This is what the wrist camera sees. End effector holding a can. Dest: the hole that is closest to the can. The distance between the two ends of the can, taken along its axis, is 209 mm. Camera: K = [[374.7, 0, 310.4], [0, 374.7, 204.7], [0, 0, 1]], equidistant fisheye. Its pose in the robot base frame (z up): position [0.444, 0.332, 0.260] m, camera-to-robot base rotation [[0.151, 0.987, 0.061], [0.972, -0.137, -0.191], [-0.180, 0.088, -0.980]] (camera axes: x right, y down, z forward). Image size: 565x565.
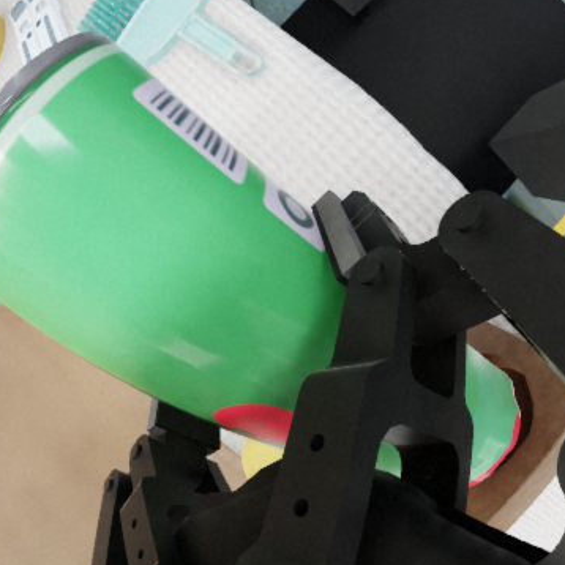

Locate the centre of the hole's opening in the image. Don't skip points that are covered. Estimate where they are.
(469, 415)

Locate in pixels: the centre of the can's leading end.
(454, 423)

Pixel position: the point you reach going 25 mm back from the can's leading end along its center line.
(431, 412)

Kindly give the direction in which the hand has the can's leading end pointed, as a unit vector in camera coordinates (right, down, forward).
[0.69, 0.60, 0.41]

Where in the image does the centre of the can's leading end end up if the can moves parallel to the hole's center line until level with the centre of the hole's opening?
(467, 429)

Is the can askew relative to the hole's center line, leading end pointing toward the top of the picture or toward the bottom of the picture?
up

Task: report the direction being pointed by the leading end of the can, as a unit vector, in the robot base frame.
[0.72, 0.51, -0.47]

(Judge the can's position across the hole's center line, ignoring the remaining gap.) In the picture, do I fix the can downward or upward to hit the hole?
Fix it upward in the picture.

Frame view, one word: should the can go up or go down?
up

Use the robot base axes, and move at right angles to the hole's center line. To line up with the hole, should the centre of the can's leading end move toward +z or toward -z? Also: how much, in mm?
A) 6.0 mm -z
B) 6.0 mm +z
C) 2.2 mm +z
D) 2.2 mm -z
A

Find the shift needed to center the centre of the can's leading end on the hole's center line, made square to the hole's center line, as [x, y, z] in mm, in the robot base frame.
[-5.2, 2.2, -6.0]

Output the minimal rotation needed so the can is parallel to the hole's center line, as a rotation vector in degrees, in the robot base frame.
[1, -1, 0]
